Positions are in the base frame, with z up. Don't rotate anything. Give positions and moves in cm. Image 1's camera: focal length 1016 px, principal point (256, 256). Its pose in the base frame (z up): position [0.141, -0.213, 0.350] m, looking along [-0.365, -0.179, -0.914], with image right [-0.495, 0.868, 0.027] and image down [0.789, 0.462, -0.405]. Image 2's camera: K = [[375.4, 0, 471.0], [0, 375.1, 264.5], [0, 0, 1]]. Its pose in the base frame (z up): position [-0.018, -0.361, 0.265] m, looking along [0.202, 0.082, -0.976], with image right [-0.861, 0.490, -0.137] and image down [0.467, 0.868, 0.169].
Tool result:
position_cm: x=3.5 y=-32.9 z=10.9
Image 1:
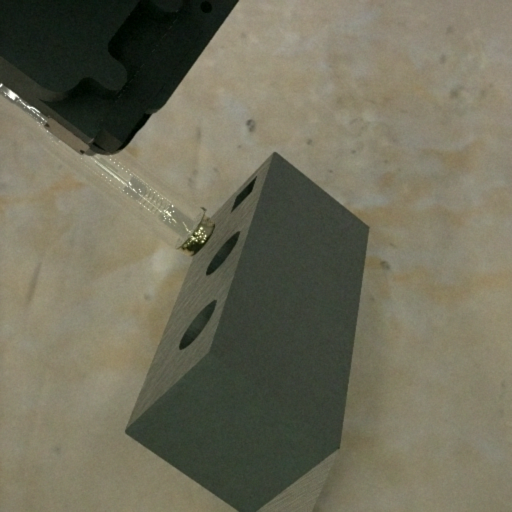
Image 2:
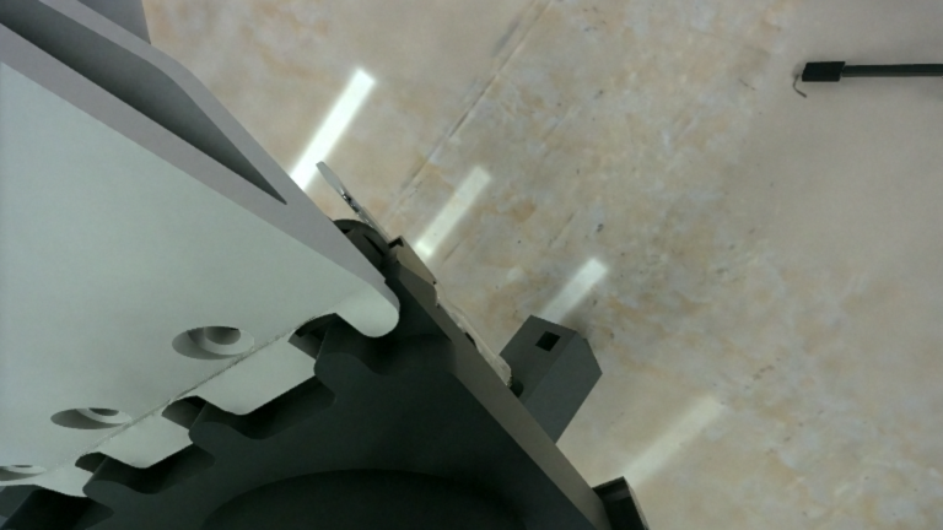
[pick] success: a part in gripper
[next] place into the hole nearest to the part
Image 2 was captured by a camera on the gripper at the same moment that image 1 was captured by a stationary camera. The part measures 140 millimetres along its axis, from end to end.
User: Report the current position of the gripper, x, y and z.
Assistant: x=3.5 y=-32.9 z=10.9

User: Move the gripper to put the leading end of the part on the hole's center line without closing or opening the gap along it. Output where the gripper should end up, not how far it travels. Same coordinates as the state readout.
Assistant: x=3.5 y=-32.8 z=11.0
